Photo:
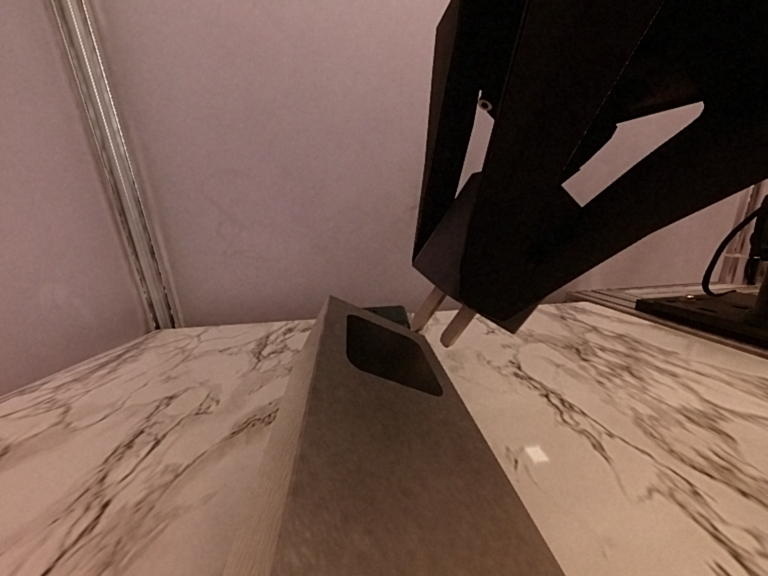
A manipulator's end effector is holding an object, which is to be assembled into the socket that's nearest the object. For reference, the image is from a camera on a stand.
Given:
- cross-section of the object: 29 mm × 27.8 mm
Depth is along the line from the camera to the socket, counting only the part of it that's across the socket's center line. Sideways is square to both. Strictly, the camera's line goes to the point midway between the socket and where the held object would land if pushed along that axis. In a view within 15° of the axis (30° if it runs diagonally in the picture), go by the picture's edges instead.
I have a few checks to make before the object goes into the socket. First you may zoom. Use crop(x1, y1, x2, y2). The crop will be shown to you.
crop(350, 260, 590, 500)
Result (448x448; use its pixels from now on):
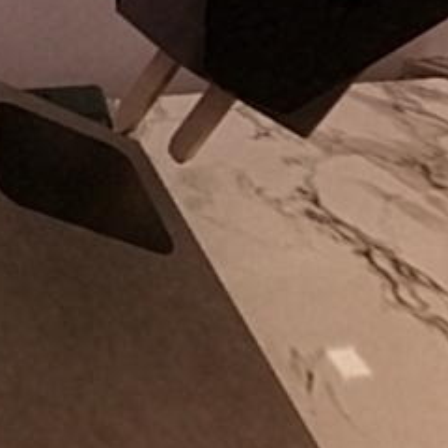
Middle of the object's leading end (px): (146, 144)
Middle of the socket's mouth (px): (76, 168)
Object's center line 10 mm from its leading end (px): (180, 98)
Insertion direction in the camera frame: [-0.48, 0.85, 0.23]
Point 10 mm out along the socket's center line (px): (103, 124)
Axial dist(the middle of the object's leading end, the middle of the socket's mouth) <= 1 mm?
No
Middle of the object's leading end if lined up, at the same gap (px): (107, 117)
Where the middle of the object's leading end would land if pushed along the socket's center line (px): (112, 196)
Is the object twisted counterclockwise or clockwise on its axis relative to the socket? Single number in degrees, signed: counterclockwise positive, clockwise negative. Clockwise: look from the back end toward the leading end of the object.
2.9
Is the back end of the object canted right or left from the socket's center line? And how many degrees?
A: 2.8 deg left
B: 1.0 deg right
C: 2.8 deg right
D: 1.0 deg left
C
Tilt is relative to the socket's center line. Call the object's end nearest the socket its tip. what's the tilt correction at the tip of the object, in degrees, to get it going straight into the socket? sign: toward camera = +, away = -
-2.4°
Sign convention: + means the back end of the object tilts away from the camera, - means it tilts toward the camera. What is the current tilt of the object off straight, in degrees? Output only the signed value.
+2.4
